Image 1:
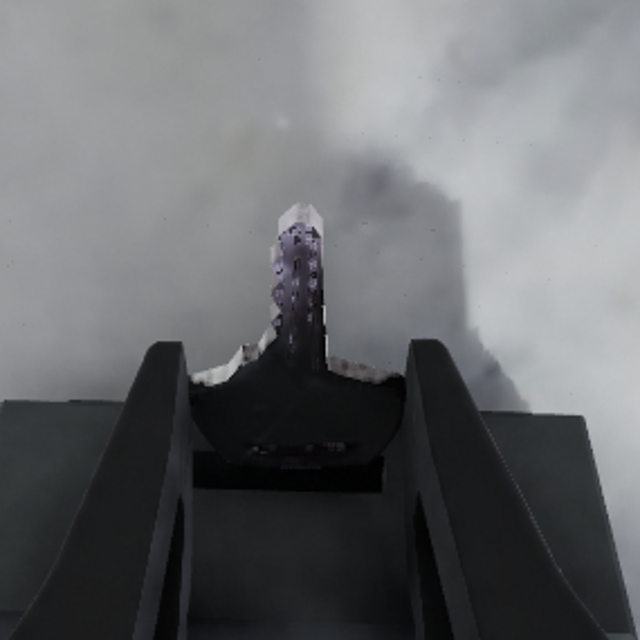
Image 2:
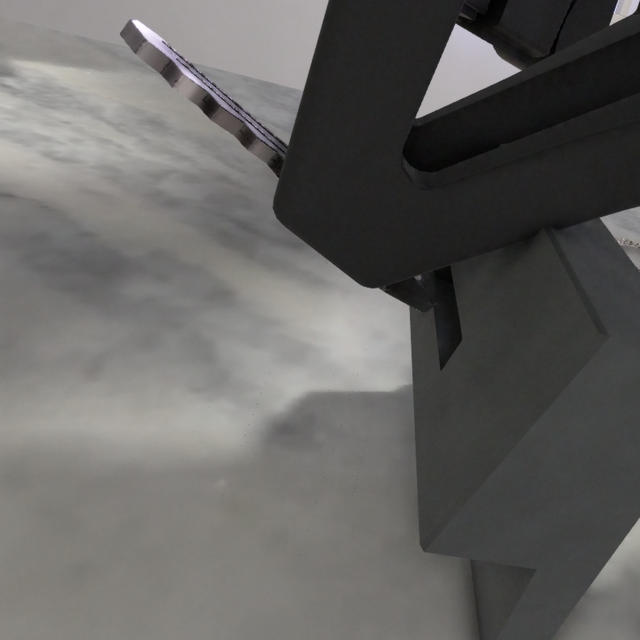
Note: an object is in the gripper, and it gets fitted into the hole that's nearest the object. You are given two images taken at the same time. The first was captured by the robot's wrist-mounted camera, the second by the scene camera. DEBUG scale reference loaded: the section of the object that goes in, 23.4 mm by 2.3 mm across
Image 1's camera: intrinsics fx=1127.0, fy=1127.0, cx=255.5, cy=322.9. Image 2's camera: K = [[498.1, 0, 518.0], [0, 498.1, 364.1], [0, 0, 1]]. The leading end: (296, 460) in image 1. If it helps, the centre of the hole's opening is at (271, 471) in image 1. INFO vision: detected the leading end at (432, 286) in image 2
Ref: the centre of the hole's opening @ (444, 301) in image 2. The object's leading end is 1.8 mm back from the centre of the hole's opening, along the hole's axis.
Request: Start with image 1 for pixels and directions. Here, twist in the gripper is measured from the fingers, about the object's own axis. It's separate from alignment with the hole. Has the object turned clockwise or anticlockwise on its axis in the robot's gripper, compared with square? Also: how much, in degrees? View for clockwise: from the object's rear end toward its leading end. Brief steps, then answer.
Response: Across its leading end, its midline runs from (227, 459) to (365, 462)
Square in the fingers, that would run from (227, 461) to (365, 460)
So it's rolled about 2° clockwise
=> 2° clockwise
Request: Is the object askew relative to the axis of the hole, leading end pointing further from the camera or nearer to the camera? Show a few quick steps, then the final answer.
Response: Leading end at (296, 460)
30 mm back along its center line: (299, 318)
If it were straight, that would be at (295, 254)
The difference has a component of 52.8 px nearer to the camera
At about 5.83 px/mm, that's 52.8 / 5.83 = 9.1 mm
Its rear end leans asin(9.1 / 30) = 18° that way, so its leading end points further from the camera
=> Further
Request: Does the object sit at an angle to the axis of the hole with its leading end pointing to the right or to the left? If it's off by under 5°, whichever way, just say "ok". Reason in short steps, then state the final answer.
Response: Leading end at (296, 460)
30 mm back along its center line: (299, 318)
If it were straight, that would be at (295, 254)
The difference has a component of 2.4 px to the right
At about 9.92 px/mm, that's 2.4 / 9.92 = 0.2 mm
Its rear end leans asin(0.2 / 30) = 0° that way
=> ok
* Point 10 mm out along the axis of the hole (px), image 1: (269, 410)
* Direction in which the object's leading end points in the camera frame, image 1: [0.02, 0.57, 0.82]
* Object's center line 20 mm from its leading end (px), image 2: (327, 196)
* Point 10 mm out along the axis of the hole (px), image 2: (384, 275)
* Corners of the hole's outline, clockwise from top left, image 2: (446, 245), (463, 338), (440, 372), (429, 273)
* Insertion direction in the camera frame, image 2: [0.82, 0.32, 0.48]
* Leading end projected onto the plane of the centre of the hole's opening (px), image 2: (442, 291)
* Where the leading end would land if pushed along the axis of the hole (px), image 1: (296, 471)
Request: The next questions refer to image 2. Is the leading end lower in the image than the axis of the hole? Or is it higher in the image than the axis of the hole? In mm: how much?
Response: 1.4 mm higher
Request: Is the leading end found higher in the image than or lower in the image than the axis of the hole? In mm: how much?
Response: 1.4 mm higher
